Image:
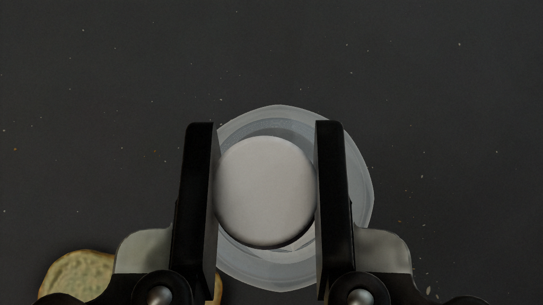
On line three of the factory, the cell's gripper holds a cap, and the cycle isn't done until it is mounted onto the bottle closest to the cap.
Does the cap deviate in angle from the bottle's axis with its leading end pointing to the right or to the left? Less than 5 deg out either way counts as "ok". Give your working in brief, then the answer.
Leading end at (266, 195)
10 mm back along its center line: (264, 191)
If it were straight, that would be at (266, 197)
The difference has a component of 1.3 px to the left
At about 4.2 px/mm, that's 1.3 / 4.2 = 0.3 mm
Its rear end leans asin(0.3 / 10) = 2° that way, so its leading end points to the right
Answer: ok
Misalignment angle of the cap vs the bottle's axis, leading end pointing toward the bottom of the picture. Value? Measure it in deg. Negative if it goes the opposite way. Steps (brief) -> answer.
Leading end at (266, 195)
10 mm back along its center line: (264, 191)
If it were straight, that would be at (266, 197)
The difference has a component of 5.9 px toward the top of the picture
At about 4.19 px/mm, that's 5.9 / 4.19 = 1.4 mm
Its rear end leans asin(1.4 / 10) = 8° that way, so its leading end points toward the bottom of the picture
Answer: 8
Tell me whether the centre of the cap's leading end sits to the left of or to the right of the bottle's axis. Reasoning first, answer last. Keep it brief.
Leading end at (266, 195), bottle at (285, 210)
Gap along the axis ≈ 3.0 mm
Pushed straight on, it lands at (266, 194)
Its miss has a component of 19.1 px to the left
Scale that way ≈ 3.86 px/mm
Offset = 19.1 / 3.86 = 4.9 mm
Answer: left
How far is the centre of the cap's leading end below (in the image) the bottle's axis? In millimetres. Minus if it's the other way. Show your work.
Leading end at (266, 195), bottle at (285, 210)
Gap along the axis ≈ 3.0 mm
Pushed straight on, it lands at (266, 194)
Its miss has a component of 15.9 px toward the top of the picture
Scale that way ≈ 3.86 px/mm
Offset = 15.9 / 3.86 = 4.1 mm
Answer: -4.1
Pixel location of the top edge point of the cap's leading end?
(266, 141)
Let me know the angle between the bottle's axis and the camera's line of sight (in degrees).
5
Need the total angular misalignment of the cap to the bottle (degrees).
8
